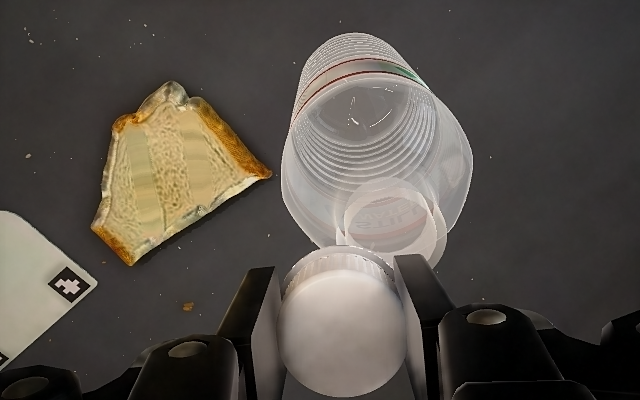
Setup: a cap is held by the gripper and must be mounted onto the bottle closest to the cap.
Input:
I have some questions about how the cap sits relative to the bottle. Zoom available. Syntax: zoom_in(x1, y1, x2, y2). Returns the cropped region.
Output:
zoom_in(160, 110, 450, 400)
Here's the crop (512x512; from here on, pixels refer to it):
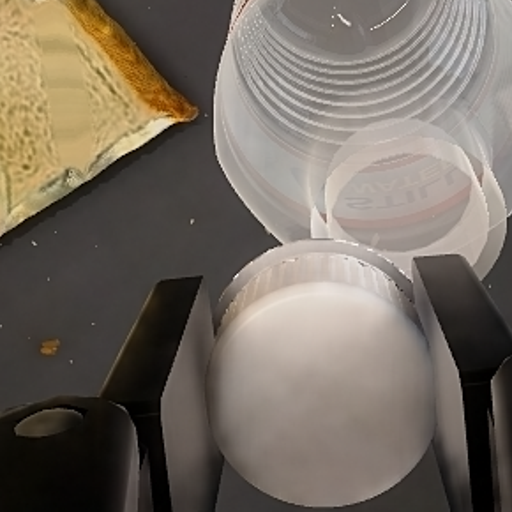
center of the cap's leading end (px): (321, 346)
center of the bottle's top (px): (408, 227)
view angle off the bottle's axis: 27 degrees
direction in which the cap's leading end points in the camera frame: [0.03, -0.16, 0.99]
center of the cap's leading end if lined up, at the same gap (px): (426, 299)
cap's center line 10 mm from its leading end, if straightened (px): (323, 396)
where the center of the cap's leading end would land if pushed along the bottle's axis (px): (317, 269)

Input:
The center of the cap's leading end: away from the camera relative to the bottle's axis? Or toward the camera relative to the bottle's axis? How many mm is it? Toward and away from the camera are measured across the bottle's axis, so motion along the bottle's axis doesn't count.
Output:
4.5 mm away

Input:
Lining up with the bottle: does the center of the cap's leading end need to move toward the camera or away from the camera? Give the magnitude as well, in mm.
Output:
4.5 mm toward

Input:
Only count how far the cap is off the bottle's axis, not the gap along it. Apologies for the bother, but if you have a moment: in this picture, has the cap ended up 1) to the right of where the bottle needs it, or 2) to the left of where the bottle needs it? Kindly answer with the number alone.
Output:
2

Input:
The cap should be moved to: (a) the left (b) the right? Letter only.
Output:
b

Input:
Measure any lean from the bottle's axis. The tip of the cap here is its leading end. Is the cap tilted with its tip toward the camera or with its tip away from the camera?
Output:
It's tilted 13° with its tip away from the camera.

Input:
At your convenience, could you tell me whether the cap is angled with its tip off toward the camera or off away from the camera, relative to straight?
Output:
Away
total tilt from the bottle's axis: 13 degrees
